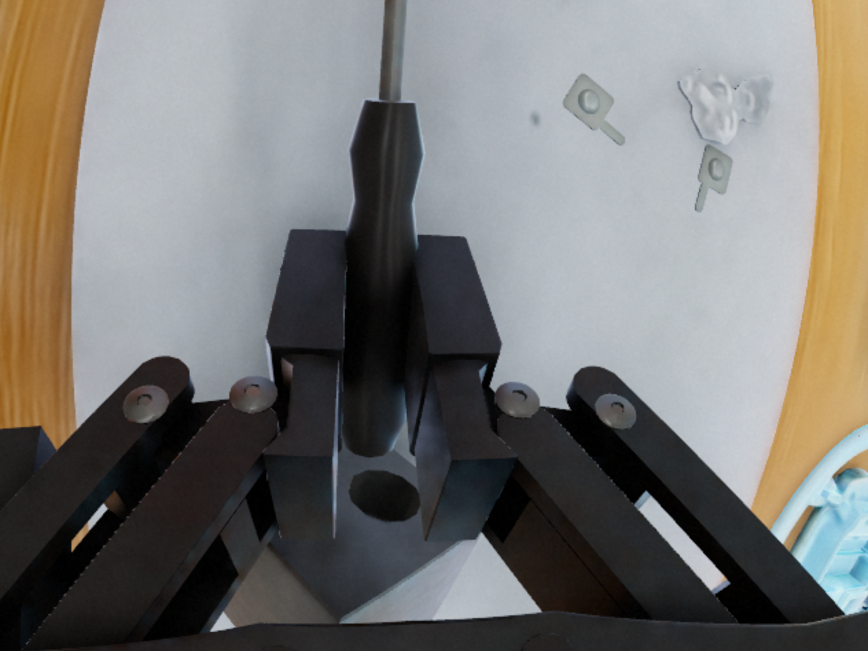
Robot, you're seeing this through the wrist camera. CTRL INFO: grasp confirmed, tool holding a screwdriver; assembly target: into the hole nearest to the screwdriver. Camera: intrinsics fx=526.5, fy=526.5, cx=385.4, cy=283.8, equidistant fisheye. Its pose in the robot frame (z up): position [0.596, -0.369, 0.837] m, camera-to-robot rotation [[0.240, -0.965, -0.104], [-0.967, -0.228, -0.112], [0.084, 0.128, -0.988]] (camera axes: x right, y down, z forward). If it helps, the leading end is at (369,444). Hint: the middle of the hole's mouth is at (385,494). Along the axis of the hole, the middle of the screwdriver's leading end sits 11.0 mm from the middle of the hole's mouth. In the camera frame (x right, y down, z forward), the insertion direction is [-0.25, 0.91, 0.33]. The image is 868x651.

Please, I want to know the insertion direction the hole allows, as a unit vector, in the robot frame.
[-0.97, 0.00, -0.23]
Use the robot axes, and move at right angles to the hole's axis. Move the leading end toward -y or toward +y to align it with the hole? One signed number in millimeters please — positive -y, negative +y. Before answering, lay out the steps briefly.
Move to the right ≈ 5.0 mm, along [-0.05, -0.98, 0.21]
Move further from the camera ≈ 2.6 mm, along [0.22, -0.22, -0.95]
y: 5.0 × -0.98 + 2.6 × -0.22 = -5.5 mm
Answer: 5.5
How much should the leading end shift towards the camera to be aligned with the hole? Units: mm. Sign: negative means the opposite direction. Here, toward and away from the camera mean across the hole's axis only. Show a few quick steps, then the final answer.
Leading end at (369,444), hole at (385,494)
Gap along the axis ≈ 11.0 mm
Pushed straight in, it lands at (353,495)
Its miss has a component of 10.1 px nearer to the camera
Scale that way ≈ 3.9 px/mm
Offset = 10.1 / 3.9 = 2.6 mm
Answer: -2.6
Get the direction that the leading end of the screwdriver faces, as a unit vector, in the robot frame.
[-0.93, -0.20, -0.30]
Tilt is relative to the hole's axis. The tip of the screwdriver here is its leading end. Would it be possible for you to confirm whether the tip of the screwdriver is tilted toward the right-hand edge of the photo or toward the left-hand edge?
It is tilted toward the right-hand edge.
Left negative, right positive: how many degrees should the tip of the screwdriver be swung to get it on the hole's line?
-10°
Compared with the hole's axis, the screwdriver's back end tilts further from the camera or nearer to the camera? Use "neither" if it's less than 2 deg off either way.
Nearer
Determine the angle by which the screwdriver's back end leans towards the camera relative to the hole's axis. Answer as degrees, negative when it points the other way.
7
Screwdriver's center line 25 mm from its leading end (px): (377,298)
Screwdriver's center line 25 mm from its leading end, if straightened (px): (414,297)
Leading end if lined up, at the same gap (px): (402,445)
